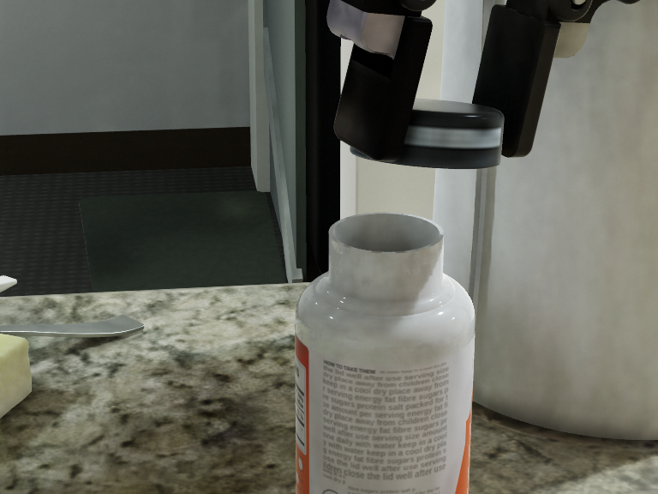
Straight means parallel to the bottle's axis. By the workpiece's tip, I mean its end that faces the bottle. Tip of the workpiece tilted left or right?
Left

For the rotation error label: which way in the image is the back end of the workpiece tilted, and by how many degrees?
Right, 4°

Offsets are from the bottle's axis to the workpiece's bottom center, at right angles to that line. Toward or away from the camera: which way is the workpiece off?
Toward the camera

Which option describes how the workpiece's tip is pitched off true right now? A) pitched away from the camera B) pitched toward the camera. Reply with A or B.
B

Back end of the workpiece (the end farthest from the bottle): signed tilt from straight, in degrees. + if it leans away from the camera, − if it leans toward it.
11°

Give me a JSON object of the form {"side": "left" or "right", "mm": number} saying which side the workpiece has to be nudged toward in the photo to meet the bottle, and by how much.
{"side": "left", "mm": 10.0}
